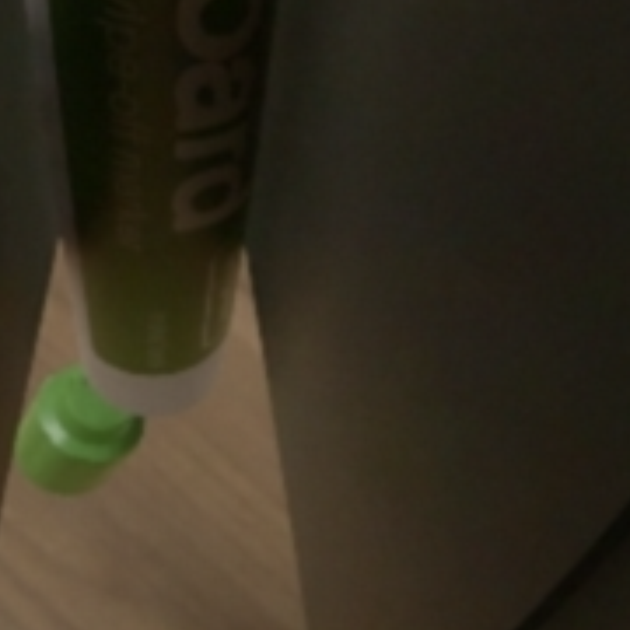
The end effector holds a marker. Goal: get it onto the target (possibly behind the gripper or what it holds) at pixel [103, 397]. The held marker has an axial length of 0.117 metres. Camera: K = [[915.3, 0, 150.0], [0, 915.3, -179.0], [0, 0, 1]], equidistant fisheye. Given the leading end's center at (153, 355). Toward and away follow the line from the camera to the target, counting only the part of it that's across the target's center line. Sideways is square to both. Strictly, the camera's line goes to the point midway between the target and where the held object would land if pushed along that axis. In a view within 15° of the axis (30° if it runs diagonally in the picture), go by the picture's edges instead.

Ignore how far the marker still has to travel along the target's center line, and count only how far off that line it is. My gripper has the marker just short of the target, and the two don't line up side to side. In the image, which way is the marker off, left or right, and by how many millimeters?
Right, 2.1 mm
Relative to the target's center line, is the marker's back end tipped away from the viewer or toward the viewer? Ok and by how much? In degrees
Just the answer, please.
toward, 8 degrees
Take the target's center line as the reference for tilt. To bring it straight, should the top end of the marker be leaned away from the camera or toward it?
Lean it 8 degrees away from the camera.
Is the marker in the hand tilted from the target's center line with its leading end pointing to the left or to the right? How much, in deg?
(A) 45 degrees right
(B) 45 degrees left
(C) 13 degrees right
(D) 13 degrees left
C
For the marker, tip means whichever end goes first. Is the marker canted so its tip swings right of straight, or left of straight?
Right
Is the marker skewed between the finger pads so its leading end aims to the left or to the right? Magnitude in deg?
0 degrees
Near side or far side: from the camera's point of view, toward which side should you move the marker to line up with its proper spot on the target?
Far side
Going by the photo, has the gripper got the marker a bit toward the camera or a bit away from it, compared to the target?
A bit toward the camera, 2.5 mm.
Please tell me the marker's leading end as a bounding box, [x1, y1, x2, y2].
[81, 295, 224, 418]
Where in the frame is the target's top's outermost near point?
(83, 423)
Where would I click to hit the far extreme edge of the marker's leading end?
(186, 302)
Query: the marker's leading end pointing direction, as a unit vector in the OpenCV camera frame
[0.00, 0.84, 0.54]
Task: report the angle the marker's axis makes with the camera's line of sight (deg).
24 degrees
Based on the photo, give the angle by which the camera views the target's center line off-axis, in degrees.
25 degrees
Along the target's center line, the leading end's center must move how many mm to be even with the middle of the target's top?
24.1 mm
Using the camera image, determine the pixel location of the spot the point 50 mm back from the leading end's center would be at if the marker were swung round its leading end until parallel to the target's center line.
(318, 108)
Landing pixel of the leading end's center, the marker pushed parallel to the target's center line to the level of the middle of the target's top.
(106, 417)
